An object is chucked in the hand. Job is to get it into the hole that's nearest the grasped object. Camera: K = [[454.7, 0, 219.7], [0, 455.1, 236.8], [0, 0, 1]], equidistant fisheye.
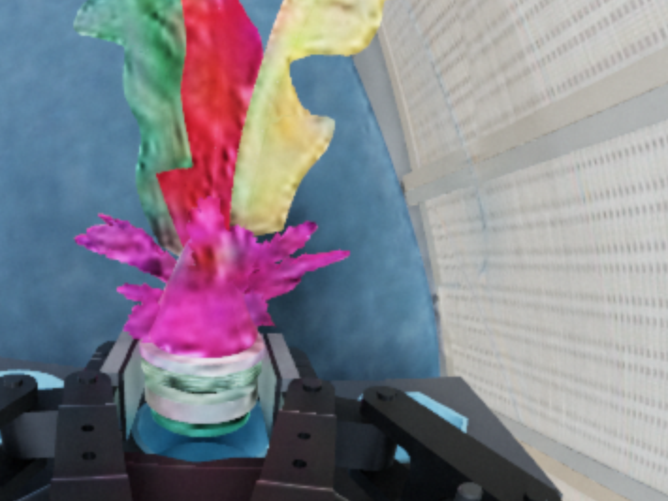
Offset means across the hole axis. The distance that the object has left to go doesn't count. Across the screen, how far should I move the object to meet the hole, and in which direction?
2 mm to the right
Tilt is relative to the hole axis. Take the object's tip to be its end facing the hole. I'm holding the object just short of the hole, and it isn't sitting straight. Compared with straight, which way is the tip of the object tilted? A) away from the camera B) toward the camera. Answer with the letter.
B
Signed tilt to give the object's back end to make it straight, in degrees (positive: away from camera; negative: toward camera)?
-4.0°
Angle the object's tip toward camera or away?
away
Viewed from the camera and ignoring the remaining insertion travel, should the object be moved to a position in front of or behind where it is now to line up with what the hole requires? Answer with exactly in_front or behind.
in_front
